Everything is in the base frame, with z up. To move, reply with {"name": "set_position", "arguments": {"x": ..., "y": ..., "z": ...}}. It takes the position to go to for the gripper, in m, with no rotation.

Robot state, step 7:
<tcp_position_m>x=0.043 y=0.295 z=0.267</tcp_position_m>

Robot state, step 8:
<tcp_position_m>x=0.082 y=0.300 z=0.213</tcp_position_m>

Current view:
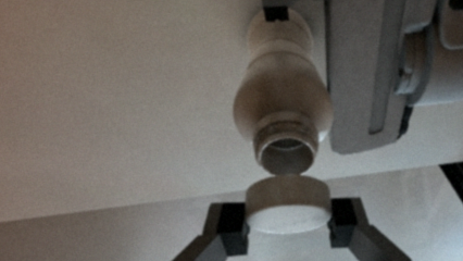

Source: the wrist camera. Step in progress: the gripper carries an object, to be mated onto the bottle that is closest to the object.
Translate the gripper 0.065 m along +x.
{"name": "set_position", "arguments": {"x": 0.147, "y": 0.300, "z": 0.213}}
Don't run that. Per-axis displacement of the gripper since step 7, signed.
x=0.039 y=0.005 z=-0.054
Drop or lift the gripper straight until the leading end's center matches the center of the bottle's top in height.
{"name": "set_position", "arguments": {"x": 0.082, "y": 0.300, "z": 0.182}}
